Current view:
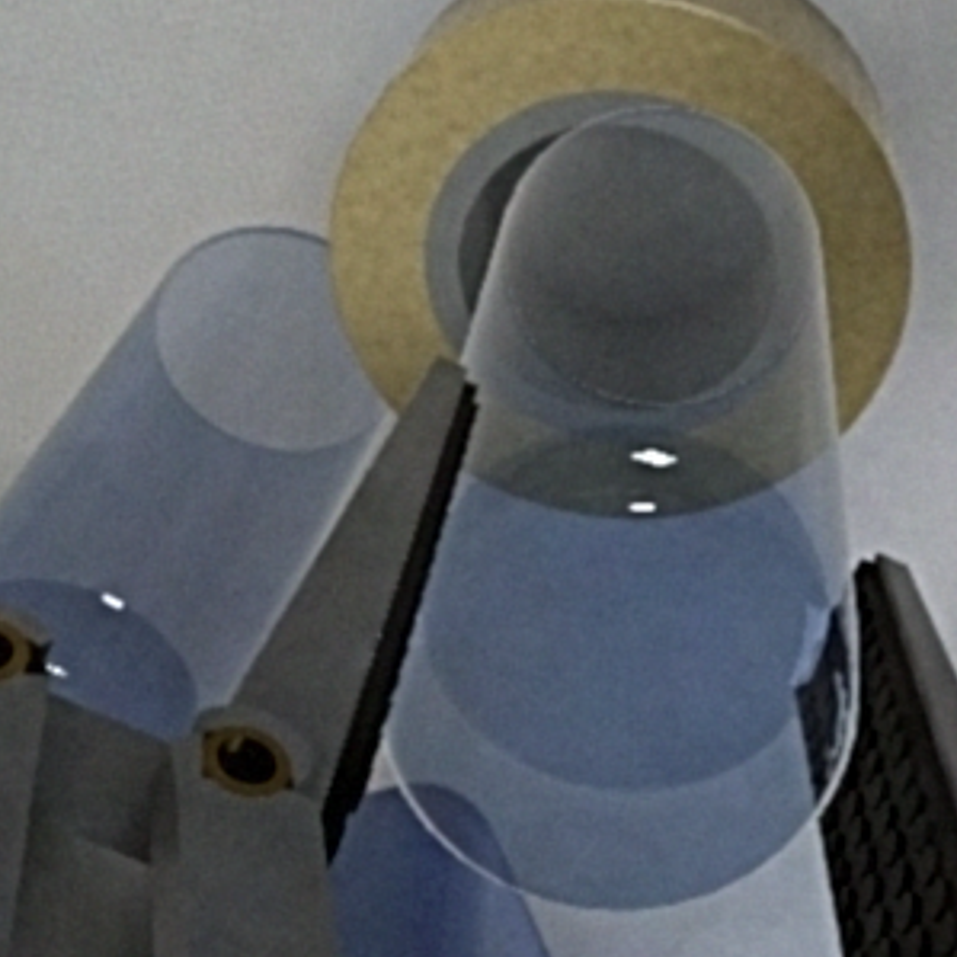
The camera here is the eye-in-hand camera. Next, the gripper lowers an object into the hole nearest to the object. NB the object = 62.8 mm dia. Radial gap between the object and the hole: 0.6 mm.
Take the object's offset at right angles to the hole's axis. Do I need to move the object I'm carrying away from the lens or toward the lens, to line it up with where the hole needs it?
I need to move it away from the lens.
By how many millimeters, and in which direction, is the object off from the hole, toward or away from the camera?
7.0 mm toward the camera
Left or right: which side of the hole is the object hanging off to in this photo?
right
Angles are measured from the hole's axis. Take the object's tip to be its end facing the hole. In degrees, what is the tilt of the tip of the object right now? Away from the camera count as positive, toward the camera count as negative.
+7°
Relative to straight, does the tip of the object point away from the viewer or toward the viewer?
away
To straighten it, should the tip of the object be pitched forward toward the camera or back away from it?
The tip should be pitched forward toward the camera.
